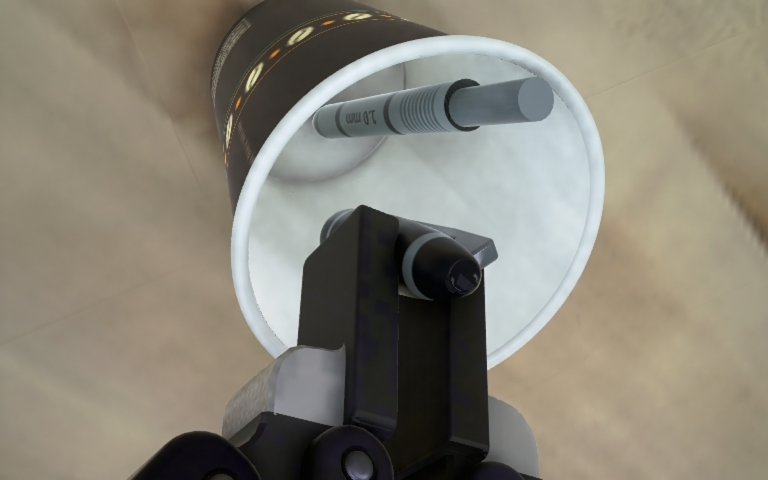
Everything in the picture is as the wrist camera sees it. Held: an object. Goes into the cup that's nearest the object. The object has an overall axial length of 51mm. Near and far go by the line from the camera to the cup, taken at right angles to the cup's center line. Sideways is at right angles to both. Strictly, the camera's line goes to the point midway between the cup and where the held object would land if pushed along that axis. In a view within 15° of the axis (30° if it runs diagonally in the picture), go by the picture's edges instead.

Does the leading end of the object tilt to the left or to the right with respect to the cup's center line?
Left
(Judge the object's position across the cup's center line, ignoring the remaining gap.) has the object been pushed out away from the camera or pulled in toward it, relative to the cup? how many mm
pulled in toward the camera, 19.3 mm
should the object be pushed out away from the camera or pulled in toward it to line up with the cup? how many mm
pushed out away from the camera, 19.3 mm
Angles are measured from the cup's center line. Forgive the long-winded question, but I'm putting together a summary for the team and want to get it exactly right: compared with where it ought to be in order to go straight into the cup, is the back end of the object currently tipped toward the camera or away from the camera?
Toward
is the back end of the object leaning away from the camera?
no
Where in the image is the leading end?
(349, 239)
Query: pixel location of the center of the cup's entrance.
(431, 235)
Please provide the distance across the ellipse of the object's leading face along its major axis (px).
64
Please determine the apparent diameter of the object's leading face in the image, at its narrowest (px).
60
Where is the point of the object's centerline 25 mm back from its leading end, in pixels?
(397, 255)
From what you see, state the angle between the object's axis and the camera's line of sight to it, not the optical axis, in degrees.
20.3
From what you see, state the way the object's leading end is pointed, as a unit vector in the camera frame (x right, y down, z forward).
[-0.37, -0.10, 0.92]
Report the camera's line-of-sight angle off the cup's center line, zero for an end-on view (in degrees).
35.5
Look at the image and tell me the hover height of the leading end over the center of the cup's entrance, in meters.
0.0116
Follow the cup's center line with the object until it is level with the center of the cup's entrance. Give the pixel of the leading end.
(333, 214)
